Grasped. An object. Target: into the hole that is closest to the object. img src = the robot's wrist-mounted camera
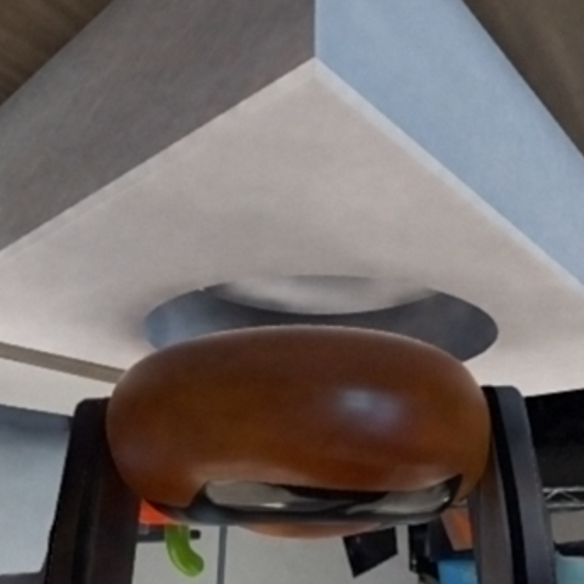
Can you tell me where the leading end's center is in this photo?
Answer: (297, 364)

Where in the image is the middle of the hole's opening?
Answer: (319, 343)

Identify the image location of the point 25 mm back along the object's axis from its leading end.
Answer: (301, 510)

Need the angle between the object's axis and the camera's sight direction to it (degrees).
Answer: 76.3 deg

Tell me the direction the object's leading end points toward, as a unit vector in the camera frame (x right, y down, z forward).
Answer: [-0.03, -0.96, 0.29]

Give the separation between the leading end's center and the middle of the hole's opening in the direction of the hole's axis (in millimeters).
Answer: 5.6 mm

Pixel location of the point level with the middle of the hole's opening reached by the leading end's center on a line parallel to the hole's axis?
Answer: (298, 334)

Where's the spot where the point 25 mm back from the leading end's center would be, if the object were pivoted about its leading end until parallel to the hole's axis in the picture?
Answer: (296, 510)

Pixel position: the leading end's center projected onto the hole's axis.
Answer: (319, 372)

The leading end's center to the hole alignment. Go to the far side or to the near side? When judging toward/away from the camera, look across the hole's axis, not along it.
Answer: Far side

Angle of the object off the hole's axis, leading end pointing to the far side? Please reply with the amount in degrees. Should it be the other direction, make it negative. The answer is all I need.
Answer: -1.3

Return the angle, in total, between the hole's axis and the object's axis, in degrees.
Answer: 2.2 deg

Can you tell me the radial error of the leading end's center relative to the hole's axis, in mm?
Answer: 6.8 mm
